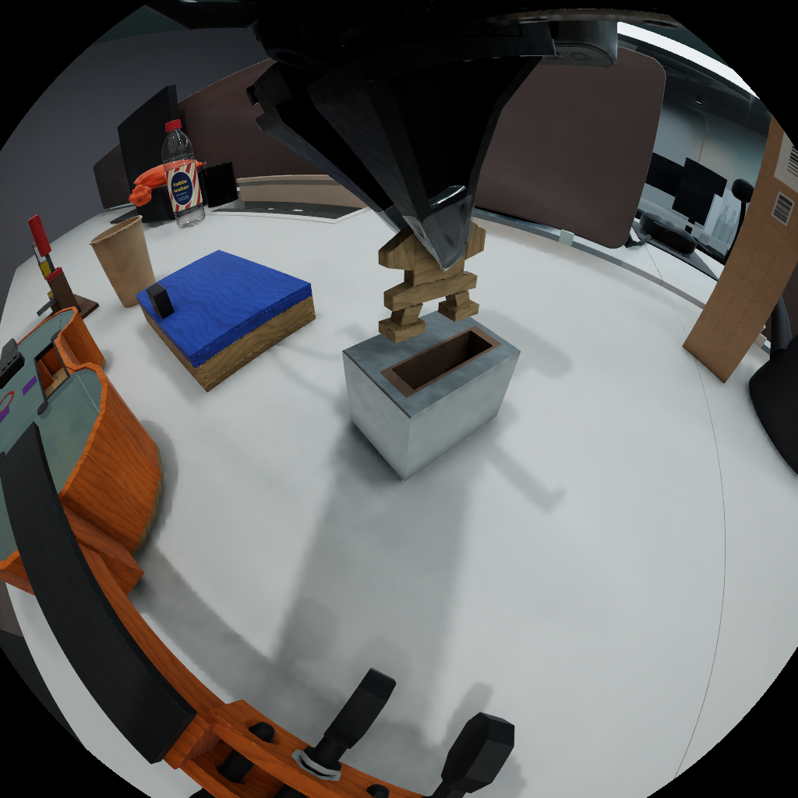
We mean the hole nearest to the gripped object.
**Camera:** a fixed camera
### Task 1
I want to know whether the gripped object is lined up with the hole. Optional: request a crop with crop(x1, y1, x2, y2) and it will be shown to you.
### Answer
crop(300, 200, 540, 440)
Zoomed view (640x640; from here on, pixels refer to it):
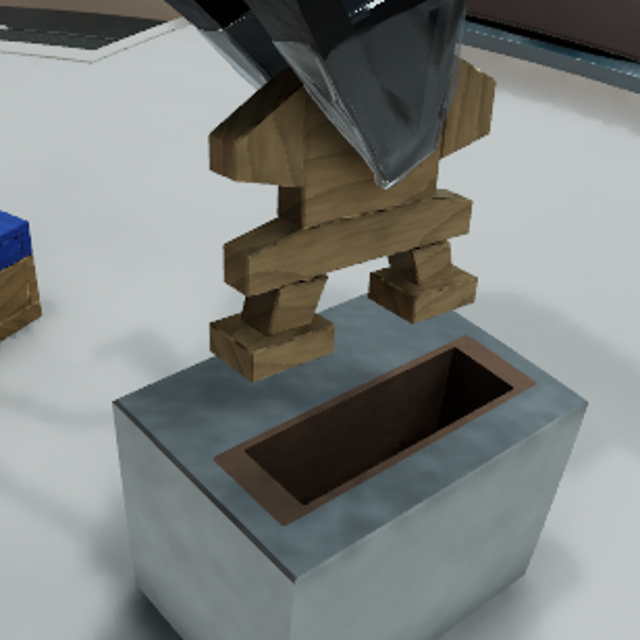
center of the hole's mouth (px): (388, 416)
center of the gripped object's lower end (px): (351, 324)
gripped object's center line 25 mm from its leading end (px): (362, 173)
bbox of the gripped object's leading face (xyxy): [208, 278, 475, 384]
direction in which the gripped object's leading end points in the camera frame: [-0.01, 0.74, 0.67]
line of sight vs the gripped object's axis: 62 degrees
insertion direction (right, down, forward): [-0.03, 0.67, 0.74]
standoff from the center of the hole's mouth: 17.7 mm
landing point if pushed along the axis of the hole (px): (341, 410)
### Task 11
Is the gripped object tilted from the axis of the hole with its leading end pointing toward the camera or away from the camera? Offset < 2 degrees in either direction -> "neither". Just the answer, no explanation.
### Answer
toward
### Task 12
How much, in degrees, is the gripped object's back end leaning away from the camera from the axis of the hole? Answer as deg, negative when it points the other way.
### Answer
6
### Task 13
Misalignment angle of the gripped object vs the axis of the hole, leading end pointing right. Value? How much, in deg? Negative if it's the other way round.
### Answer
2
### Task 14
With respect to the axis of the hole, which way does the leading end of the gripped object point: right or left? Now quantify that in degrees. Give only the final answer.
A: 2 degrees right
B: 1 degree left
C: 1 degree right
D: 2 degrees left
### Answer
A
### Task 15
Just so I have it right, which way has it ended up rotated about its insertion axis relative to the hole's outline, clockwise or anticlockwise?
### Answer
Clockwise
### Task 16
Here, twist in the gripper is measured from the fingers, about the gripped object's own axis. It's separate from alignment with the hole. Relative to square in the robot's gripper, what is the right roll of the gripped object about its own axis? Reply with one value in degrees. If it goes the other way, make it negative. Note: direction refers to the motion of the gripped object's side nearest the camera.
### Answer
-1
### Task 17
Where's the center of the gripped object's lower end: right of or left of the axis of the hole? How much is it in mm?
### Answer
left, 8.0 mm
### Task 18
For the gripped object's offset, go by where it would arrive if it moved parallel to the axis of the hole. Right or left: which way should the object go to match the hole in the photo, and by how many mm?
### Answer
Right, 8.0 mm
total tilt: 6 degrees
